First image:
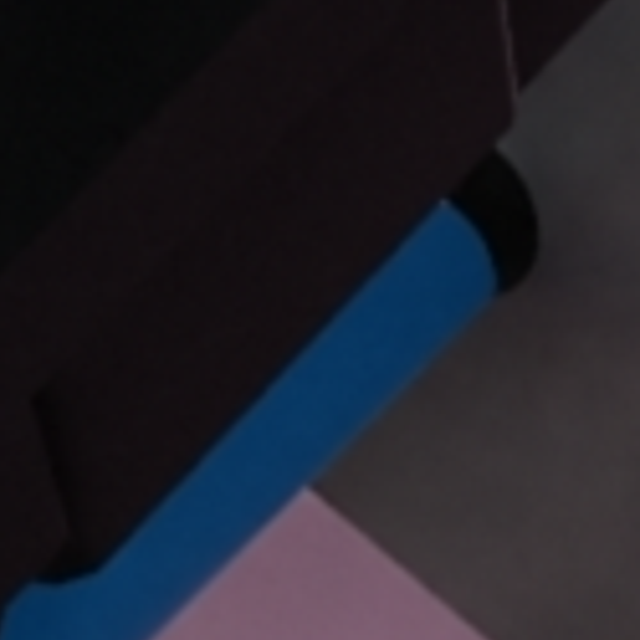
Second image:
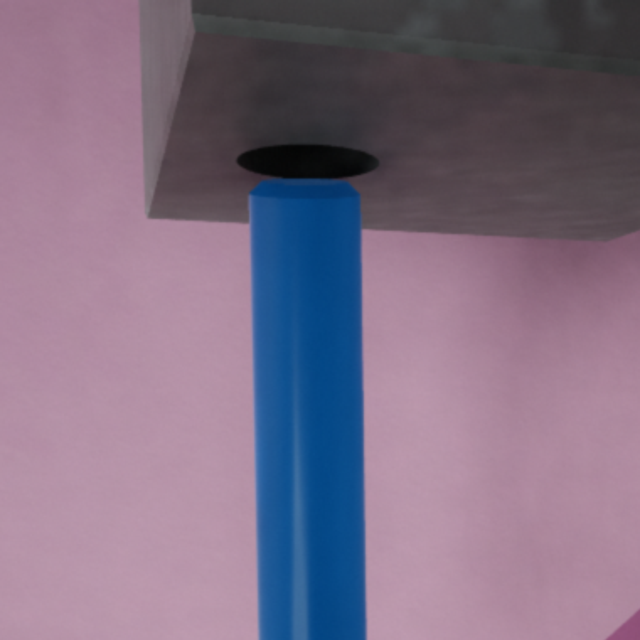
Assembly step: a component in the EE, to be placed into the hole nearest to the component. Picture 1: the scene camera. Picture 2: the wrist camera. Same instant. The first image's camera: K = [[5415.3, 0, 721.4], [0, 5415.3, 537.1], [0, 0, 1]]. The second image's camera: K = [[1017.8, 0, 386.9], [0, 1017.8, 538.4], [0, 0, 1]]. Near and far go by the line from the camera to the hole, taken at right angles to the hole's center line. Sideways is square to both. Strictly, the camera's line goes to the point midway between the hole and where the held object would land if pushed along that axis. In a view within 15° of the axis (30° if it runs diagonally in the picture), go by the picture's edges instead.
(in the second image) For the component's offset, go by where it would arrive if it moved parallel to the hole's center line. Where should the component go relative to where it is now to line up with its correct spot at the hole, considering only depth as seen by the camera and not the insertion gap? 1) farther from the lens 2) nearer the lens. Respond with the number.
2

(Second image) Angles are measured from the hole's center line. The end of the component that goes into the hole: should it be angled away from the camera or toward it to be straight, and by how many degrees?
Away from the camera, 17°

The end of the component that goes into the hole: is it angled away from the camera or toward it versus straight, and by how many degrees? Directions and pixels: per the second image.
Toward the camera, 17°

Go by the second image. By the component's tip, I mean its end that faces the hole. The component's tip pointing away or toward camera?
toward
